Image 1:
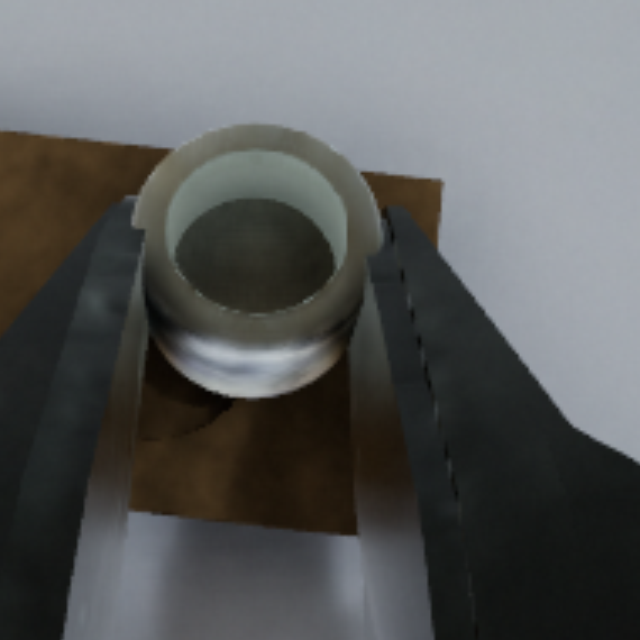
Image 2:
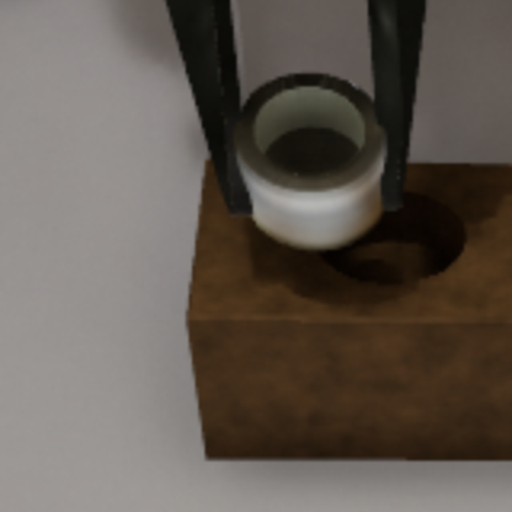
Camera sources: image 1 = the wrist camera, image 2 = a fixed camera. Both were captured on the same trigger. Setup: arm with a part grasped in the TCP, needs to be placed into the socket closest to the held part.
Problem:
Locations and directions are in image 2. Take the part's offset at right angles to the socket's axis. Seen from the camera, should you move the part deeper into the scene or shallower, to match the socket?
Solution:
Deeper
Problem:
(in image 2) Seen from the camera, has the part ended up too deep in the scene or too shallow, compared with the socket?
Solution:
Too shallow
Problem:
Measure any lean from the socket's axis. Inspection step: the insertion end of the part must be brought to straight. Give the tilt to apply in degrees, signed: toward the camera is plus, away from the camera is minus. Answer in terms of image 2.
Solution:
17°
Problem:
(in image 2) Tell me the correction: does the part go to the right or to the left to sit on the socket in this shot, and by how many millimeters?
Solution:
To the right, 7.2 millimeters
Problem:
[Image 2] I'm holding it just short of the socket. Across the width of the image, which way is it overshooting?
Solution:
To the left.
